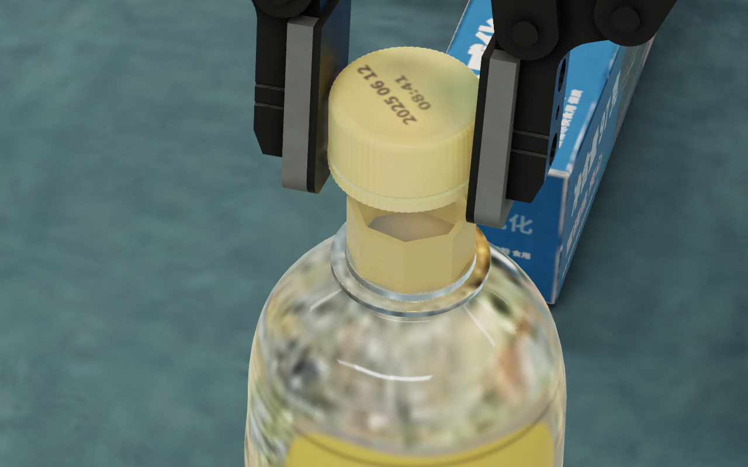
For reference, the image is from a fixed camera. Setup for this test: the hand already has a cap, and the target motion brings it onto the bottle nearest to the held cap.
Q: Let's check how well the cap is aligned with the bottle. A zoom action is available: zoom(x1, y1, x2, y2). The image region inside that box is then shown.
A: zoom(290, 50, 520, 280)
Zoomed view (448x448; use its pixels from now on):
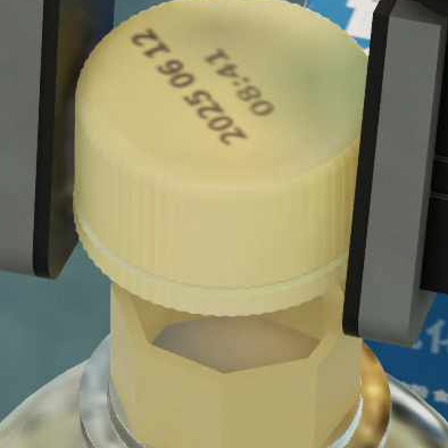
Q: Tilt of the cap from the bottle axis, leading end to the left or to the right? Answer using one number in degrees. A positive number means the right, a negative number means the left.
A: 0.7
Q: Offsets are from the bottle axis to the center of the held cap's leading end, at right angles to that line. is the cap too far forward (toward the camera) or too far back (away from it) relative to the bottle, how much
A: too far back, 2.1 mm
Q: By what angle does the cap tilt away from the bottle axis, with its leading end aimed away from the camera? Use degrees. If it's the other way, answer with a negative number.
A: -0.1
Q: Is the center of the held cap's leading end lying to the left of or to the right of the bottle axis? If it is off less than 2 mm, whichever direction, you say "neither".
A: neither
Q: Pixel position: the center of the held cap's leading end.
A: (227, 211)
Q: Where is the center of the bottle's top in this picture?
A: (237, 295)
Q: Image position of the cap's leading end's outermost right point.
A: (382, 214)
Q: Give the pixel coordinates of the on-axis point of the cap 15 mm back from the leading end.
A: (228, 98)
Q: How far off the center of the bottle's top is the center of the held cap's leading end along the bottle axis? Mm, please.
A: 9.5 mm
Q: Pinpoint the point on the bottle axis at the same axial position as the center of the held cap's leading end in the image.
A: (239, 226)
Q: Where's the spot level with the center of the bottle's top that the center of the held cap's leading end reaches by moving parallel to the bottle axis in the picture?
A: (226, 281)
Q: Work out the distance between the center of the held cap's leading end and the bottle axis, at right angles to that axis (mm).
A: 2.4 mm
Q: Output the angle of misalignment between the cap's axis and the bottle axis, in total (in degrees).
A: 0.7°
